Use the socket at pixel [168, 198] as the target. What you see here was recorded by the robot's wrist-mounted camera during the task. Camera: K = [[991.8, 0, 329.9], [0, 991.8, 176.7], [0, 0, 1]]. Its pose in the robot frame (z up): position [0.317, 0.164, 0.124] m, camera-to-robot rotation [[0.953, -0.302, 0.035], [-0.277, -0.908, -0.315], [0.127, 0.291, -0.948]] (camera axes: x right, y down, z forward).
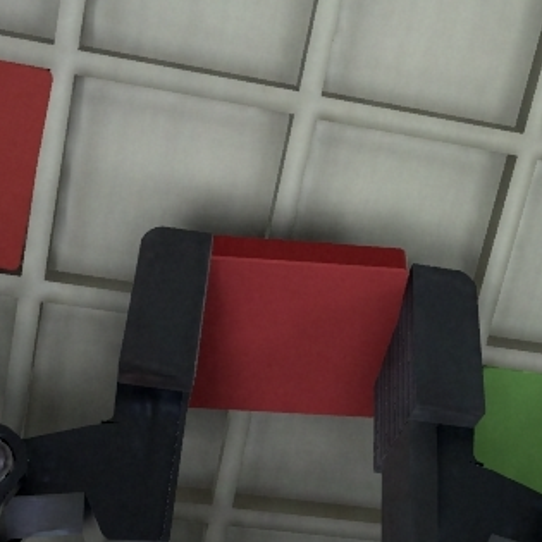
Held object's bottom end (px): (287,320)
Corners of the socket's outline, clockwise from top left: (73,73), (295,113), (254,311), (42,281)
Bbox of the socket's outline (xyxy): [42, 73, 295, 311]
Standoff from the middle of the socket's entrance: 7.0 mm
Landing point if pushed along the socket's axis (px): (282,297)
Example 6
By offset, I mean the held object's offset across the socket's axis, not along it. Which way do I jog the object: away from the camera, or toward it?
toward
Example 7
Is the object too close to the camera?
No.
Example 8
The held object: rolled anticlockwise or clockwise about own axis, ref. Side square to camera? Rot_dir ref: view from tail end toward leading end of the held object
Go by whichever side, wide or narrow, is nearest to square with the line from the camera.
Clockwise
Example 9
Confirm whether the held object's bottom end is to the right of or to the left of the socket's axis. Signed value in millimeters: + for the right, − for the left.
13.4
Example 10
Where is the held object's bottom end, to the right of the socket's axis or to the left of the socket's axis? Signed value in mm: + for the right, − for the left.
13.4
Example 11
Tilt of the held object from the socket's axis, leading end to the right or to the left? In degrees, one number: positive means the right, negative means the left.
6.2
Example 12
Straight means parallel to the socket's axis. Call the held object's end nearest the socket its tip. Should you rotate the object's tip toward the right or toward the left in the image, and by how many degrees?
Toward the left, 6.2°
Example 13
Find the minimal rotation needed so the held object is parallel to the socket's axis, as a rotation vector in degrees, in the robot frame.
[-18, 11, 0]
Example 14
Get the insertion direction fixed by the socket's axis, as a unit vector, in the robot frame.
[0.00, 0.00, -1.00]
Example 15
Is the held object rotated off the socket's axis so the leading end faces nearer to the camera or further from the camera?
Nearer
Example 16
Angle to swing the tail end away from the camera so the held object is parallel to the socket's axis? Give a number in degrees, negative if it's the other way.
-19.9
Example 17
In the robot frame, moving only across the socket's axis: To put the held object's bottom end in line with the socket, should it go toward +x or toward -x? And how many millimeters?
-x, 9.5 mm
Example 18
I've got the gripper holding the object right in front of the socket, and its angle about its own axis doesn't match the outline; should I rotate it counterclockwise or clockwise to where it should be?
Rotate it 7.3° clockwise.
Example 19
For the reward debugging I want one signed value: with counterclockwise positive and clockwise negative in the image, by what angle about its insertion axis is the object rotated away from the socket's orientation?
7.3°
